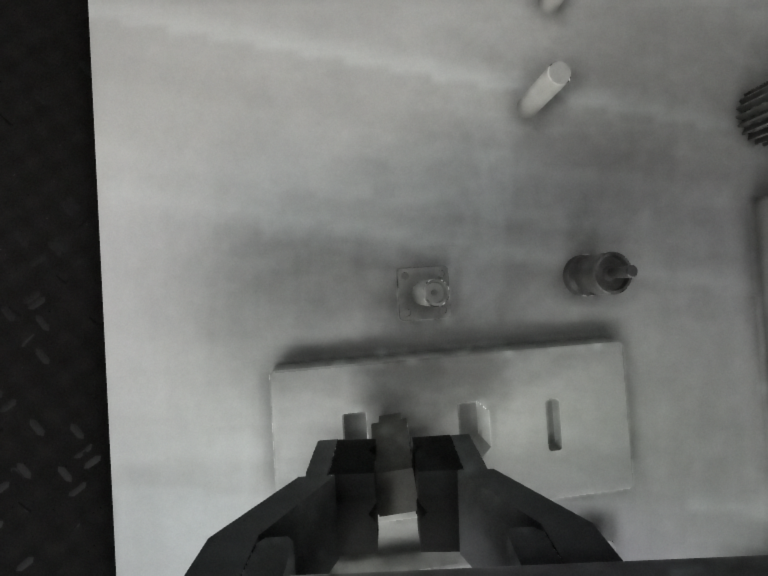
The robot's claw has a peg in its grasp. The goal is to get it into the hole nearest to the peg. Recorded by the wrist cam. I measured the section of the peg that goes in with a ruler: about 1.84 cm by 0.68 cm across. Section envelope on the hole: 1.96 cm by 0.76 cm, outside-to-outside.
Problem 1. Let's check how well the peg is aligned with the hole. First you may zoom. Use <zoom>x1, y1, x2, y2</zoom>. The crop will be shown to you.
<zoom>310, 390, 470, 550</zoom>
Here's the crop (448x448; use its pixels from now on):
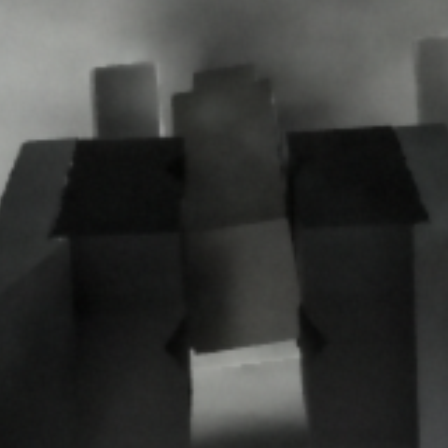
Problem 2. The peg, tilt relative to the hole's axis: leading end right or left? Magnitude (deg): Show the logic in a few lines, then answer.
Leading end at [237, 152]
20 mm back along its center line: [240, 249]
If it were straight, that would be at [269, 252]
The difference has a component of 28.2 px left
At about 11.44 px/mm, that's 28.2 / 11.44 = 2.5 mm
Its rear end leans asin(2.5 / 20) = 7° that way, so its leading end points right
Answer: right, 7 deg
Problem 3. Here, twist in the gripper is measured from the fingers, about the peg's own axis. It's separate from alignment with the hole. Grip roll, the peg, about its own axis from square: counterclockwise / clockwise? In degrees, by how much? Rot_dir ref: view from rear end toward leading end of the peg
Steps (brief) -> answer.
Across its leading end, its midline runs from [207, 156] to [268, 147]
Square in the fingers, that would run from [206, 153] to [269, 150]
So it's rolled about 7° counterclockwise
Answer: counterclockwise, 7 deg
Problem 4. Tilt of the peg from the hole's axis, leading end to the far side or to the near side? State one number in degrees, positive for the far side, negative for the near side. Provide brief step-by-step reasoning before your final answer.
Leading end at [237, 152]
20 mm back along its center line: [240, 249]
If it were straight, that would be at [269, 252]
The difference has a component of 8.3 px to the near side
At about 11.44 px/mm, that's 8.3 / 11.44 = 0.7 mm
Its rear end leans asin(0.7 / 20) = 2° that way, so its leading end points to the far side
Answer: 2
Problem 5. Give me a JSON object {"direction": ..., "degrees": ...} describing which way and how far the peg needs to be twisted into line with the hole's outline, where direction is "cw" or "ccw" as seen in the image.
{"direction": "cw", "degrees": 6}
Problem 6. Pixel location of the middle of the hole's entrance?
[130, 154]
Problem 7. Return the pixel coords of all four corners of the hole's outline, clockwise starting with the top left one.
[90, 67], [159, 61], [169, 240], [100, 248]
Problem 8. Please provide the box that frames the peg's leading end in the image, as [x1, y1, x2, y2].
[193, 62, 282, 241]
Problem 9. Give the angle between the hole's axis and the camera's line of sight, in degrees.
24 deg
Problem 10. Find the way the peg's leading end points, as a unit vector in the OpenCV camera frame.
[0.02, 0.04, 1.00]
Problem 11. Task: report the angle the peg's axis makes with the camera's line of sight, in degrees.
23 deg
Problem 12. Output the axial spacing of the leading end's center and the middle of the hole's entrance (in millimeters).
1.9 mm
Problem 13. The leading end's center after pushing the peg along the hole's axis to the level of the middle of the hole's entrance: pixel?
[235, 144]
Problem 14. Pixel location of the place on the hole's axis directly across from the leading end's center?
[130, 161]
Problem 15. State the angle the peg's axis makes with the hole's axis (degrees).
7 deg
